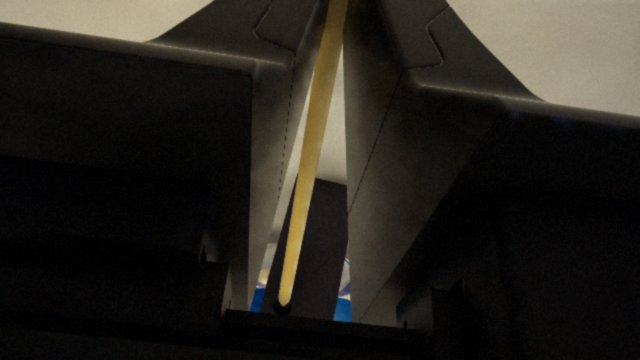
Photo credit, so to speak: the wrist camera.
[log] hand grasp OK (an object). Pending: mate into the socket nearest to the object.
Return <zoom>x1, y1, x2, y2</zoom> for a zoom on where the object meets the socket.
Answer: <zoom>220, 230, 320, 330</zoom>
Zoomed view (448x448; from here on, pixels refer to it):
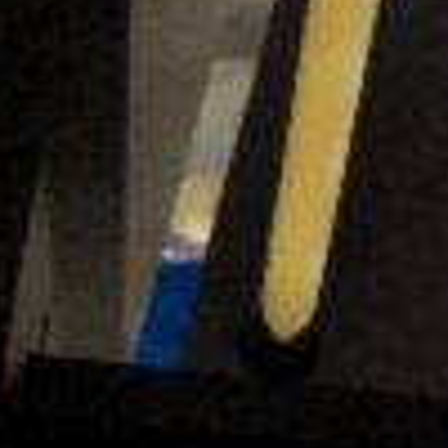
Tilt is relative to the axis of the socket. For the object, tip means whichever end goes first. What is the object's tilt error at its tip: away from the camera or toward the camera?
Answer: The tip is off by 7° toward the camera.
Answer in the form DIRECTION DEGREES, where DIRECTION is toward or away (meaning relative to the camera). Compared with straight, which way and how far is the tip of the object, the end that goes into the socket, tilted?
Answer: toward 7
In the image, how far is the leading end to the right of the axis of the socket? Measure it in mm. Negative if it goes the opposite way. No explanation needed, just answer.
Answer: 0
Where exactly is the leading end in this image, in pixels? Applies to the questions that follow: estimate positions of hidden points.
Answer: (283, 331)
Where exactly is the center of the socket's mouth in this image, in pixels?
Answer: (279, 341)
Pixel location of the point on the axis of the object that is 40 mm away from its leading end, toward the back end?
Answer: (330, 75)
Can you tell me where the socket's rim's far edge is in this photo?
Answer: (287, 300)
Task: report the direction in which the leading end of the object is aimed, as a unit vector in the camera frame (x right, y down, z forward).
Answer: [-0.14, 0.65, 0.75]
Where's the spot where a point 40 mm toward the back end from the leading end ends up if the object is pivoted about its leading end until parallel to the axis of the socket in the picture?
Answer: (321, 138)
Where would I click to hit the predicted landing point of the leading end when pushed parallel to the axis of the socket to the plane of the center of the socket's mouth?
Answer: (282, 335)
